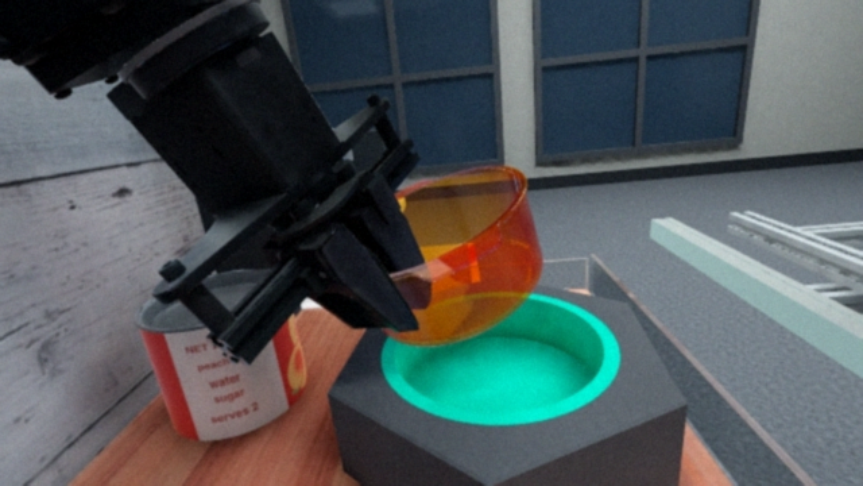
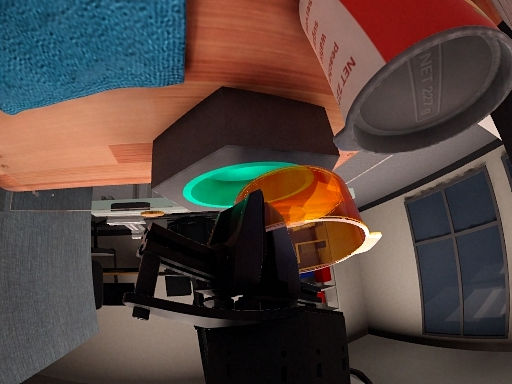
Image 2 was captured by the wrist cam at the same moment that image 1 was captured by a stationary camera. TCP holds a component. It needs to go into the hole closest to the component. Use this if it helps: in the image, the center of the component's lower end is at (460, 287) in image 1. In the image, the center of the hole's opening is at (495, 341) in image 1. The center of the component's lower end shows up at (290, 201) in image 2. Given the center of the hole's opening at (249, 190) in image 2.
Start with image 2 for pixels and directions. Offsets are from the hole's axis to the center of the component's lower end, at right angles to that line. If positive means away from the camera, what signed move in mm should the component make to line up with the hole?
+2.8 mm
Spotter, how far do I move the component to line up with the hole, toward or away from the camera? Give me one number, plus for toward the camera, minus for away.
-2.8 mm
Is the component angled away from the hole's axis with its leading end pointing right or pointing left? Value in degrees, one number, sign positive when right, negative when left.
1.2
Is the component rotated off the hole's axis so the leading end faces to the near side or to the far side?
Far side
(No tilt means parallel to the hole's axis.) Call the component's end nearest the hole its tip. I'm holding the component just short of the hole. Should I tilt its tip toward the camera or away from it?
Toward the camera.
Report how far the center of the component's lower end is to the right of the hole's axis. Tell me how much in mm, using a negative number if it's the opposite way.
27.5
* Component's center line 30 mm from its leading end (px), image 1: (434, 233)
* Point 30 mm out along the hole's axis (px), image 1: (491, 273)
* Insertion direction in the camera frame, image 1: [0.10, 0.95, 0.31]
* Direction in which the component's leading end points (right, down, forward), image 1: [0.40, 0.82, 0.41]
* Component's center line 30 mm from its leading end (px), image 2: (298, 241)
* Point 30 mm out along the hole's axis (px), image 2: (255, 231)
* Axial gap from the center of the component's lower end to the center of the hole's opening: 13.8 mm
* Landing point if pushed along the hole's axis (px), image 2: (287, 182)
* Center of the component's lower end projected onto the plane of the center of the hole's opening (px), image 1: (462, 314)
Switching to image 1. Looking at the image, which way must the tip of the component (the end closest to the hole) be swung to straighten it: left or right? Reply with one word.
left
